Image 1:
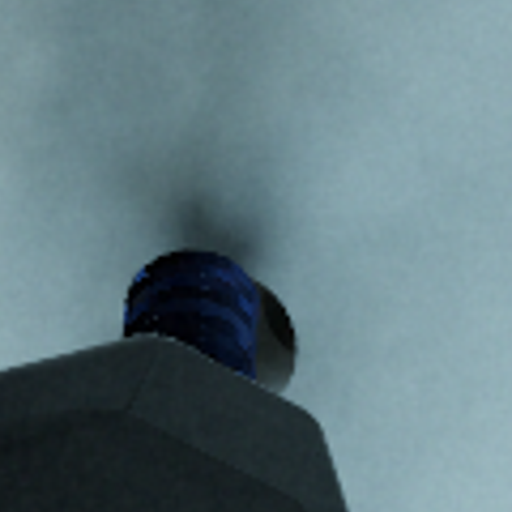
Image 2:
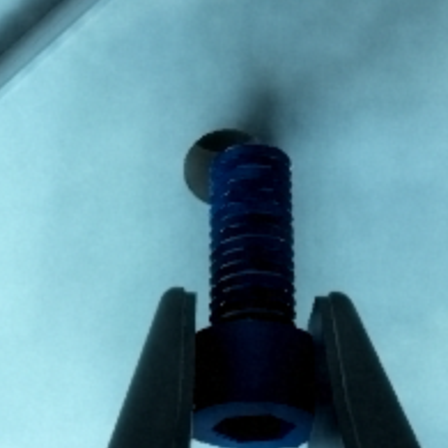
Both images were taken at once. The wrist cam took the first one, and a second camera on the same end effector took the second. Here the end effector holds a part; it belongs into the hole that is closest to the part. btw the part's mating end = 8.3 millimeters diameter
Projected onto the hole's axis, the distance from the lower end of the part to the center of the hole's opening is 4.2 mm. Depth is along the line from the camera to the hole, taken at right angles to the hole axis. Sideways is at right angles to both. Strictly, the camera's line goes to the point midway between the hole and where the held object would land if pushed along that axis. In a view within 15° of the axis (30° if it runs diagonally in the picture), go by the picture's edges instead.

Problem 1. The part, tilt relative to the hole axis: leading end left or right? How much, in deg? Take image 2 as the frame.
right, 7 degrees
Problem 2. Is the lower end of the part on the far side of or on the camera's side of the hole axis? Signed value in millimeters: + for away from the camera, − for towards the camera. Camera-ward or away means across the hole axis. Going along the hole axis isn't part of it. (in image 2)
-2
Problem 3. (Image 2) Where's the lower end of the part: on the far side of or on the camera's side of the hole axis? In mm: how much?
camera's side, 2 mm
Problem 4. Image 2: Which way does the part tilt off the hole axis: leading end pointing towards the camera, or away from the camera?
towards
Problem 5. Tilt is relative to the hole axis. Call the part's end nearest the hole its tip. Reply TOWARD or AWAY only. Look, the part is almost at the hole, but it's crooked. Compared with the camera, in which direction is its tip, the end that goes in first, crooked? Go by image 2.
TOWARD
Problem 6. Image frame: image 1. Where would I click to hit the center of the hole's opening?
x=230, y=343
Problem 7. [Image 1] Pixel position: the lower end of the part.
x=192, y=301
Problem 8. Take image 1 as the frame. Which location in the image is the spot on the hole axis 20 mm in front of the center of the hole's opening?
x=75, y=415
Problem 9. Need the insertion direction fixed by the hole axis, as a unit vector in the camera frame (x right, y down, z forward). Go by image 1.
[0.46, -0.21, 0.86]
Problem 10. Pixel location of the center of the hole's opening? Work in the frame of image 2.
x=226, y=169
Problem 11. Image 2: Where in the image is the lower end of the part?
x=250, y=162
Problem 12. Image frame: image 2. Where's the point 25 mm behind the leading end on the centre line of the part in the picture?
x=251, y=393
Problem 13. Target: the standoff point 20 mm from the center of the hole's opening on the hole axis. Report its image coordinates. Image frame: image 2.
x=237, y=262
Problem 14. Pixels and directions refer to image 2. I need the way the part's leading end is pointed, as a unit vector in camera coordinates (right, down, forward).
[0.03, -0.83, 0.55]
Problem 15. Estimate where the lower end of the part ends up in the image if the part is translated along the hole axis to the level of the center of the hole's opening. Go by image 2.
x=247, y=145
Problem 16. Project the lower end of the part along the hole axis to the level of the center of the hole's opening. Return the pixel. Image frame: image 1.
x=222, y=288
